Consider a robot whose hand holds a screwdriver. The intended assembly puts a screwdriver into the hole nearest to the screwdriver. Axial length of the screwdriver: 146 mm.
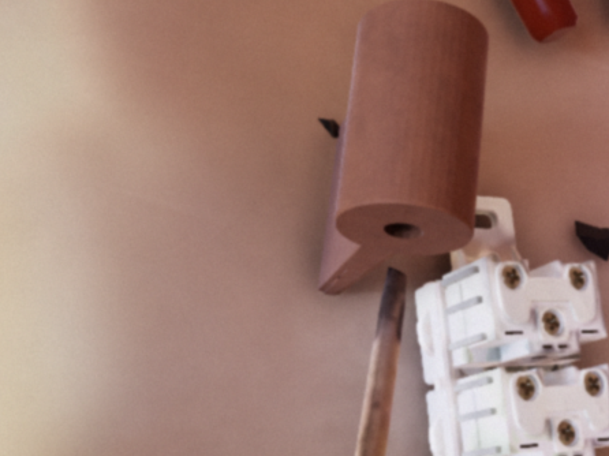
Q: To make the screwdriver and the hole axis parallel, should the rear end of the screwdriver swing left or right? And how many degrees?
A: right, 2 deg

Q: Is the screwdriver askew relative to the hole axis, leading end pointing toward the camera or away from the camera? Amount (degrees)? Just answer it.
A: away, 31 deg
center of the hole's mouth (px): (403, 230)
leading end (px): (397, 271)
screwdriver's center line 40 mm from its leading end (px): (374, 430)
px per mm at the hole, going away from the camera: 1.9
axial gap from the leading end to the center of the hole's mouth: 8.2 mm
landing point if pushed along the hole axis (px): (401, 231)
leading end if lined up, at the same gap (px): (399, 271)
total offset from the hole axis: 0.6 mm
